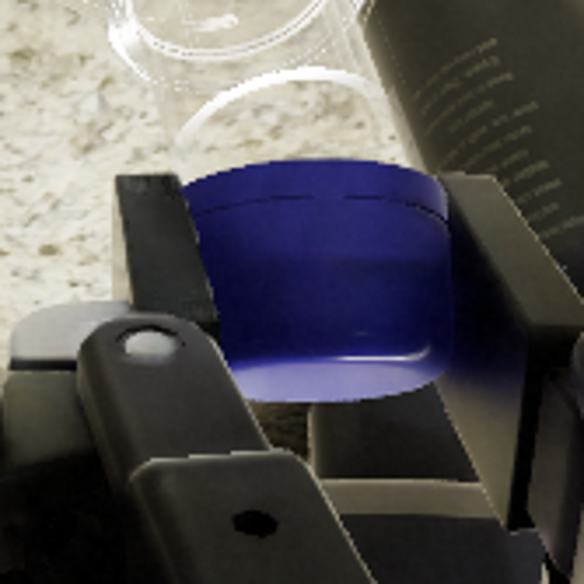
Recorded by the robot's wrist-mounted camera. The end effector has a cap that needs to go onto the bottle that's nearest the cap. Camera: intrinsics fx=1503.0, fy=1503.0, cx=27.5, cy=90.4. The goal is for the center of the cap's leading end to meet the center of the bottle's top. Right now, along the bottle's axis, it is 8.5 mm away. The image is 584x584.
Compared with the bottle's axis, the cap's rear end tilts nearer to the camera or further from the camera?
Further
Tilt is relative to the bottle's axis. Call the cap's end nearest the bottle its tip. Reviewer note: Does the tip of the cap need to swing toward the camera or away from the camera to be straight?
The tip needs to swing 15.0° away from the camera.
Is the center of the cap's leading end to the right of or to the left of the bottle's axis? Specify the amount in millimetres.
0.4 mm right
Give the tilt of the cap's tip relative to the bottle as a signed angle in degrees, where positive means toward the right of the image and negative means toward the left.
+13.4°
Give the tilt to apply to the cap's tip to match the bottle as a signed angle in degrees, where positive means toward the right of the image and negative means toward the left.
-13.4°
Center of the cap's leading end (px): (304, 200)
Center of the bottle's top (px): (280, 141)
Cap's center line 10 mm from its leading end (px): (309, 290)
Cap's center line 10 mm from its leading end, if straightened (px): (328, 277)
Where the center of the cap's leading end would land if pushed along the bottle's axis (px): (284, 140)
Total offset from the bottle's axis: 0.4 mm
